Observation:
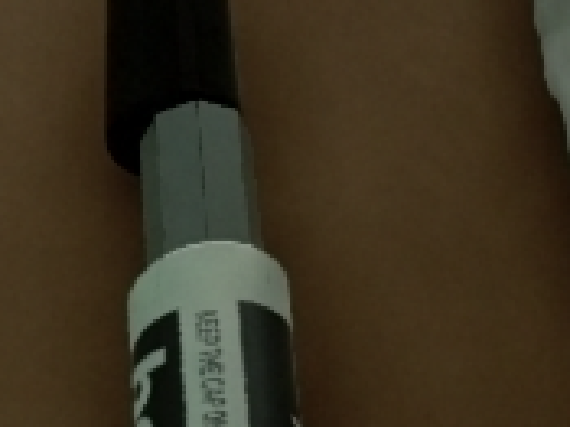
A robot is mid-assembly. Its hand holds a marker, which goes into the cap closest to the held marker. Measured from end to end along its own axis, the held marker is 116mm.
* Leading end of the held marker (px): [195, 141]
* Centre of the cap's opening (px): [174, 136]
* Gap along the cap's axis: 4.2 mm
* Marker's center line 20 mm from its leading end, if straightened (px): [203, 274]
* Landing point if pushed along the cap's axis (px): [193, 114]
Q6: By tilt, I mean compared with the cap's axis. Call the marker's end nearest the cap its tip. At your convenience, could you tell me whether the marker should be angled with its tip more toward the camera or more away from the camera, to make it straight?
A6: Toward
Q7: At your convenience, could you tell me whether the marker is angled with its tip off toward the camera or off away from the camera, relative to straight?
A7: Away
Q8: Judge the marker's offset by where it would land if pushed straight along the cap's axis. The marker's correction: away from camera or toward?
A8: Away from the camera.
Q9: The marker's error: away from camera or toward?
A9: Toward the camera.
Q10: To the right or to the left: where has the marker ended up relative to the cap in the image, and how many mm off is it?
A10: To the right, 2.5 mm
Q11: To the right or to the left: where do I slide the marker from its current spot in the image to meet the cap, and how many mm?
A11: To the left, 2.5 mm
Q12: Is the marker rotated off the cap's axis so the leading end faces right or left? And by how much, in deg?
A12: Left, 1 deg
